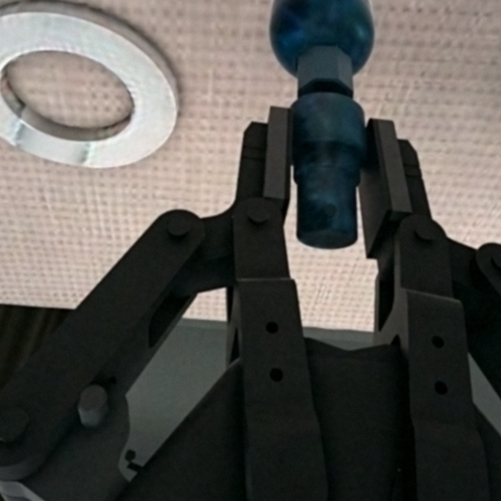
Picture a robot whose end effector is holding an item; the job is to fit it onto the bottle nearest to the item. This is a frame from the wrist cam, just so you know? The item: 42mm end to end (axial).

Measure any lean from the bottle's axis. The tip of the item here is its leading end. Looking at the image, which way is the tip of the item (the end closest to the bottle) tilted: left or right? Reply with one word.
right
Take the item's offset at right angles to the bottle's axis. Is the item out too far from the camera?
Yes
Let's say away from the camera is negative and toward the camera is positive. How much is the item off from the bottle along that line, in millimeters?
-2.3 mm
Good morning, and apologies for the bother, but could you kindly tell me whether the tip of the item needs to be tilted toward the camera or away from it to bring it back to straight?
Away
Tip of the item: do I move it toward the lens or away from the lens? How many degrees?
Away from the lens, 12°
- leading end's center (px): (326, 113)
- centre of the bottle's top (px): (324, 100)
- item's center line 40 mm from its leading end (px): (323, 233)
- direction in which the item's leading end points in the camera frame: [0.06, -0.83, 0.56]
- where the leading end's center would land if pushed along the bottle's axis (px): (326, 105)
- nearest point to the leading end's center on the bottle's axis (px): (325, 107)
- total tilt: 13°
